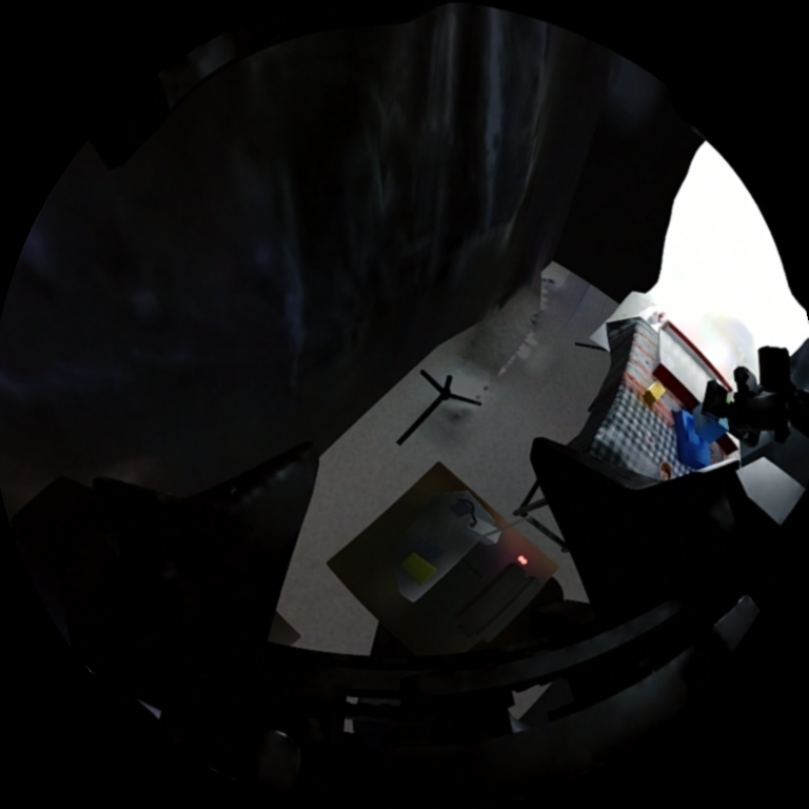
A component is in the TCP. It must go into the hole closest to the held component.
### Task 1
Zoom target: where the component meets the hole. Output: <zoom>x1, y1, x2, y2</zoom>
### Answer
<zoom>650, 380, 760, 490</zoom>
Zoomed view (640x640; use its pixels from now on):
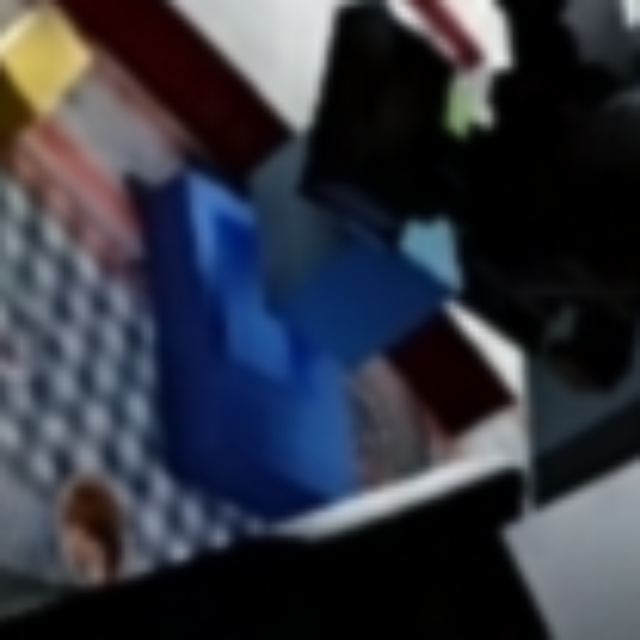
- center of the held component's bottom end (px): (301, 274)
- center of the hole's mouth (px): (265, 302)
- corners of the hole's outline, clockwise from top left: (209, 203), (294, 254), (316, 401), (231, 354)
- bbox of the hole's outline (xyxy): [209, 203, 316, 401]
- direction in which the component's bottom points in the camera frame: [0.02, 0.53, 0.85]
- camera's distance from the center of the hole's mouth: 73.5 cm
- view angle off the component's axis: 62°
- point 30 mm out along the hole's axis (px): (319, 266)
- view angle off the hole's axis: 62°

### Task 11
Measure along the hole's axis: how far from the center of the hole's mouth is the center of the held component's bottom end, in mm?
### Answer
Unclear from this far: probably 8 to 83 mm. A closer look would settle it.
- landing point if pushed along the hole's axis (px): (256, 304)

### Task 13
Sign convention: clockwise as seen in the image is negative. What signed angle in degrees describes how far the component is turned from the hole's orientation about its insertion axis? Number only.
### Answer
-7

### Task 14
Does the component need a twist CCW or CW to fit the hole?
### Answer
It needs a 7° twist CCW.

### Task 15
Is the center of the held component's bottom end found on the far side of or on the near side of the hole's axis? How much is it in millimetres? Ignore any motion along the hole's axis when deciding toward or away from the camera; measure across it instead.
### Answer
Unclear from this view: somewhere between 22 mm to the near side and 1 mm to the far side. I'd look again from closer, or from another side.
